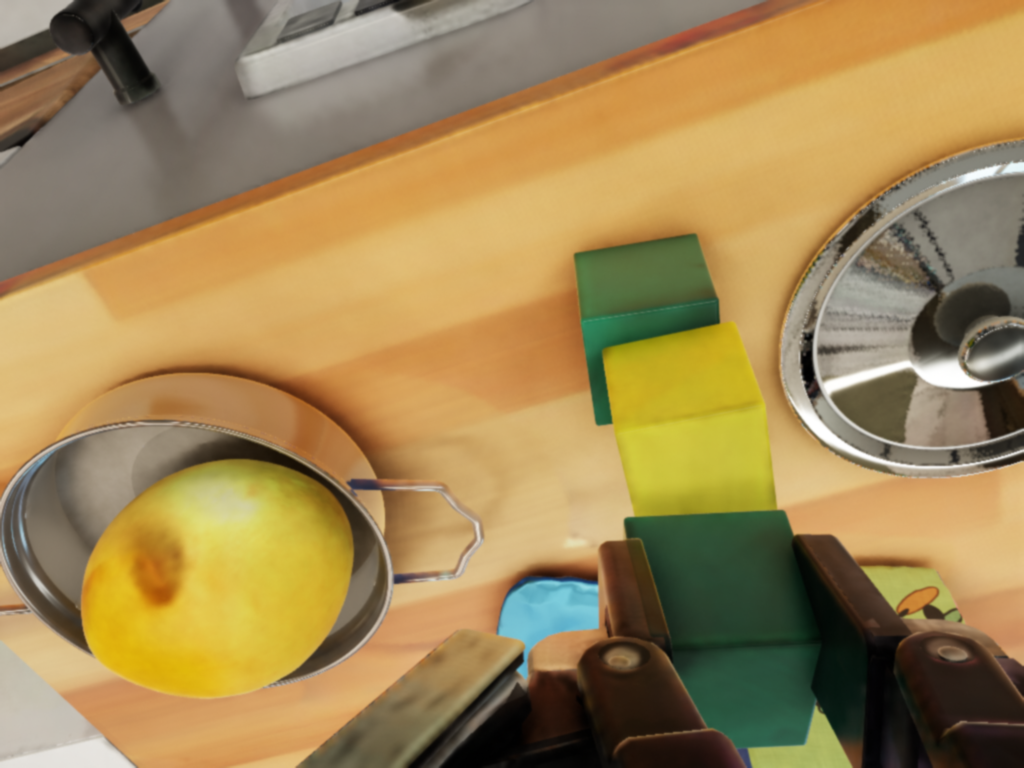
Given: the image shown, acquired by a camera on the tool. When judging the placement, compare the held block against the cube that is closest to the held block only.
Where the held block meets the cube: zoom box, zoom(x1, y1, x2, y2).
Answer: zoom(520, 300, 980, 760)
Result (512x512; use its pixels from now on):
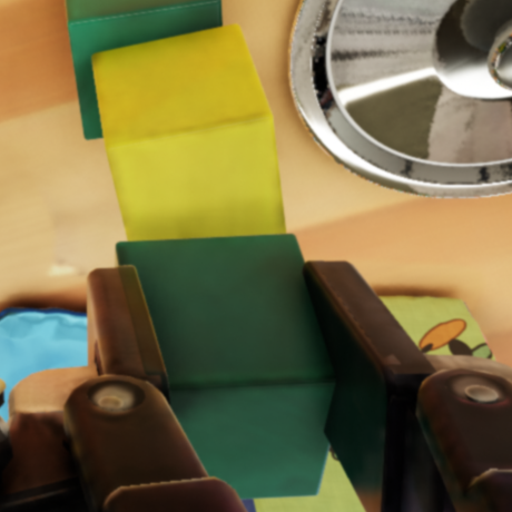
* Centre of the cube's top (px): (200, 198)
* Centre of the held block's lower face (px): (198, 296)
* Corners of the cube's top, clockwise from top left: (105, 146), (276, 115), (288, 246), (133, 272)
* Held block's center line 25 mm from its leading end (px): (228, 422)
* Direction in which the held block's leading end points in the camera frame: [-0.02, -0.60, 0.80]
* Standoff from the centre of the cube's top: 16 mm
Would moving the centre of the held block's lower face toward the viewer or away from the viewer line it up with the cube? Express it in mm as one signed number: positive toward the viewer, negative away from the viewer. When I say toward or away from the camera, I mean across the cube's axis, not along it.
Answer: 7
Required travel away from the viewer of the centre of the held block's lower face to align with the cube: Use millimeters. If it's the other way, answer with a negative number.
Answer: -7
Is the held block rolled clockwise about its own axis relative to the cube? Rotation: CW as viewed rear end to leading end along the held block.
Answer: Yes
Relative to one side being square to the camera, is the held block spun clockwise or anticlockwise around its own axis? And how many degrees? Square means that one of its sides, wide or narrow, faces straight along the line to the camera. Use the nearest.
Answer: Clockwise, 13°
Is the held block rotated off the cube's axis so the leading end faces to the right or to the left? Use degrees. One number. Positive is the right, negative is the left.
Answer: -1
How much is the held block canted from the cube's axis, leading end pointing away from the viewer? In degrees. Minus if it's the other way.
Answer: 0
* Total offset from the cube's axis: 8 mm
